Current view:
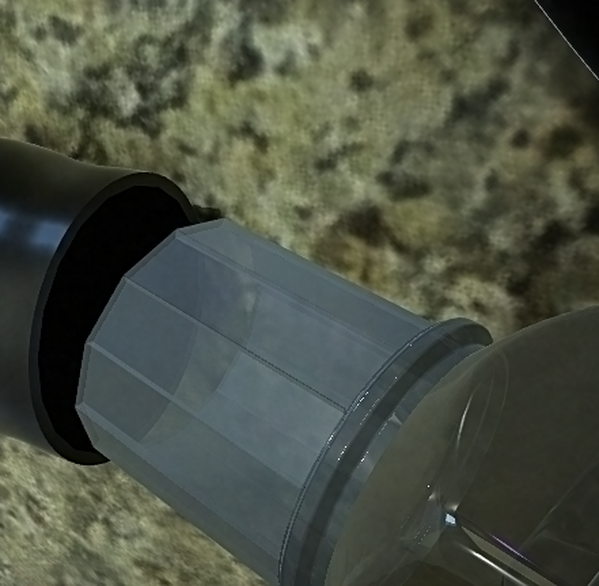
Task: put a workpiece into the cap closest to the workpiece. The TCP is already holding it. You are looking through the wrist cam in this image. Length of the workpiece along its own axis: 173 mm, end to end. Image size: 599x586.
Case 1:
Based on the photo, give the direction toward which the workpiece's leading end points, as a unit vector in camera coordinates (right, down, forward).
[-0.72, -0.42, 0.55]
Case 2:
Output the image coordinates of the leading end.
[176, 340]
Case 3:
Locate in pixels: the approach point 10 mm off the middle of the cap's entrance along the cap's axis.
[182, 335]
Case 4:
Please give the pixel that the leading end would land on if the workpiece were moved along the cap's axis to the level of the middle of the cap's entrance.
[137, 330]
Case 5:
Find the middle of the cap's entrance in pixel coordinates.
[128, 320]
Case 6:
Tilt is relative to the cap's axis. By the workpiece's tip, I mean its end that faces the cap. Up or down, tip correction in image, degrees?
Down 14°
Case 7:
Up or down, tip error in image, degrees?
Up 14°
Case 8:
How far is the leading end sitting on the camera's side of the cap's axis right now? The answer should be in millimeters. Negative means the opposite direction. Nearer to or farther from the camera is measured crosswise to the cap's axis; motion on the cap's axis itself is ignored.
-3.3
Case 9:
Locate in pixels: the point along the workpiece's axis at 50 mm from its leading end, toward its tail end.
[462, 520]
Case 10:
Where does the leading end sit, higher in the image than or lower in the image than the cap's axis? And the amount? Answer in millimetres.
lower, 1.1 mm
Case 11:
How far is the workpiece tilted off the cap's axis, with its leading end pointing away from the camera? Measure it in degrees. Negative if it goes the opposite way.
5
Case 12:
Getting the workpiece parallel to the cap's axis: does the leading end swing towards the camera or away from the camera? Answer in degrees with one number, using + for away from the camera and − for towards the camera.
-5
